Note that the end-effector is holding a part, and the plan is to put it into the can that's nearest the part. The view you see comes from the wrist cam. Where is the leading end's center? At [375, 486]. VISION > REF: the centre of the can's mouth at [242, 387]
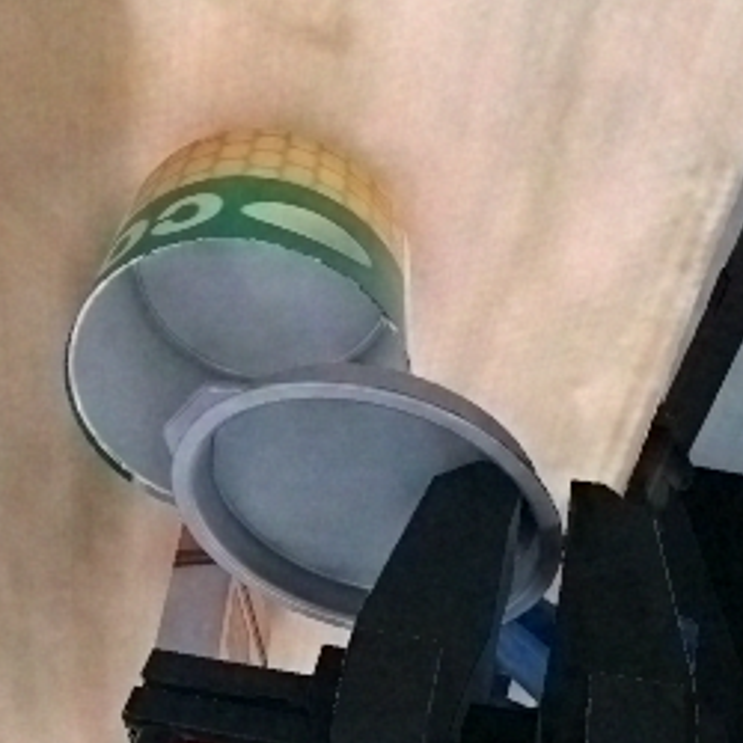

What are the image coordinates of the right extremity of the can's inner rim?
[406, 405]
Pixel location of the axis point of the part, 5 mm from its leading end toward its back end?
[369, 509]
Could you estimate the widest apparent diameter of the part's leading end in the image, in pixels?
338 px
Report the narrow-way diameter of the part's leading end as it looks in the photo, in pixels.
211 px
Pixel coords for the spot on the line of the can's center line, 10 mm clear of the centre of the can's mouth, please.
[236, 419]
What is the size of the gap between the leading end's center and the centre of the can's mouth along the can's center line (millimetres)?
29 mm
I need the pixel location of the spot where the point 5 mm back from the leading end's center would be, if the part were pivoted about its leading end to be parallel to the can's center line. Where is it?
[375, 506]
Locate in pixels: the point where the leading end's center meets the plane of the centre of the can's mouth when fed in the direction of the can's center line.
[377, 386]
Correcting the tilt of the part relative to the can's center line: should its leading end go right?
no
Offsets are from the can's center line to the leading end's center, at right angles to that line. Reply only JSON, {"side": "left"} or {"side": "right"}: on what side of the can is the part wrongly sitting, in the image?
{"side": "right"}
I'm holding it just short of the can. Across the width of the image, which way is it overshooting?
To the right.
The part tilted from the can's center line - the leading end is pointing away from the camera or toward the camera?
toward
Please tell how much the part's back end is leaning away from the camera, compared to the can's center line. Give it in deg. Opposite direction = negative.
12
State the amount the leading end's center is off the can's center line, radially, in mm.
26 mm
